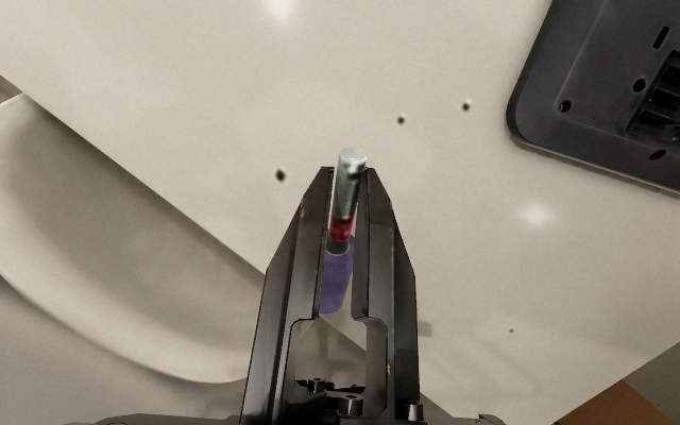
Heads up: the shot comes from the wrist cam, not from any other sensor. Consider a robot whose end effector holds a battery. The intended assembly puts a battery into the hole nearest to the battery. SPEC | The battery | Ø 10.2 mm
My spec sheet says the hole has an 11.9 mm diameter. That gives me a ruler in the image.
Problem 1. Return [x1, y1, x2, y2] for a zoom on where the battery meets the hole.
[270, 180, 380, 290]
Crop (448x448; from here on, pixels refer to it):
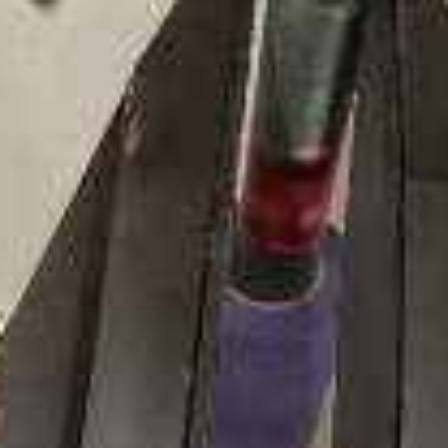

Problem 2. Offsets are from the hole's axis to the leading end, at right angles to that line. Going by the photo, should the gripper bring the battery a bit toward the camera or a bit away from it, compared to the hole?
A bit toward the camera, 2 mm.

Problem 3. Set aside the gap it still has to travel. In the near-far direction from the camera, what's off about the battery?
It's too far from the camera.

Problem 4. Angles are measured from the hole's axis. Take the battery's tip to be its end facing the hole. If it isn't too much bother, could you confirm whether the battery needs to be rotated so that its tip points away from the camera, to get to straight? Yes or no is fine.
No

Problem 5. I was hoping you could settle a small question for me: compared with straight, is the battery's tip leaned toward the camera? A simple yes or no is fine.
No

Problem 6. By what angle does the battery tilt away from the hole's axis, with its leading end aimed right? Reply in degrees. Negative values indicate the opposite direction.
1.1

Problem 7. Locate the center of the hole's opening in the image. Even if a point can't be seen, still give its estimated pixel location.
[269, 263]

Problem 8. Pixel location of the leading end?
[280, 227]

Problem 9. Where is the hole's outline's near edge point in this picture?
[261, 302]

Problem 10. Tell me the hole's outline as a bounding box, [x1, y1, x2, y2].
[219, 226, 319, 303]

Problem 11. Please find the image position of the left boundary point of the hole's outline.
[219, 253]

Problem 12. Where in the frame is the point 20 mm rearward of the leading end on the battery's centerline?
[303, 100]

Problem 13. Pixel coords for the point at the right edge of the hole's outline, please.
[318, 274]

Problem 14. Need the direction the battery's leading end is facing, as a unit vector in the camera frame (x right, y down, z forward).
[-0.12, 0.71, 0.69]

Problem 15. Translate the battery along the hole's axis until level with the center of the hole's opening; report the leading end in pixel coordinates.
[275, 253]

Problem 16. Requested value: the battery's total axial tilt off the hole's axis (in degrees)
2.3
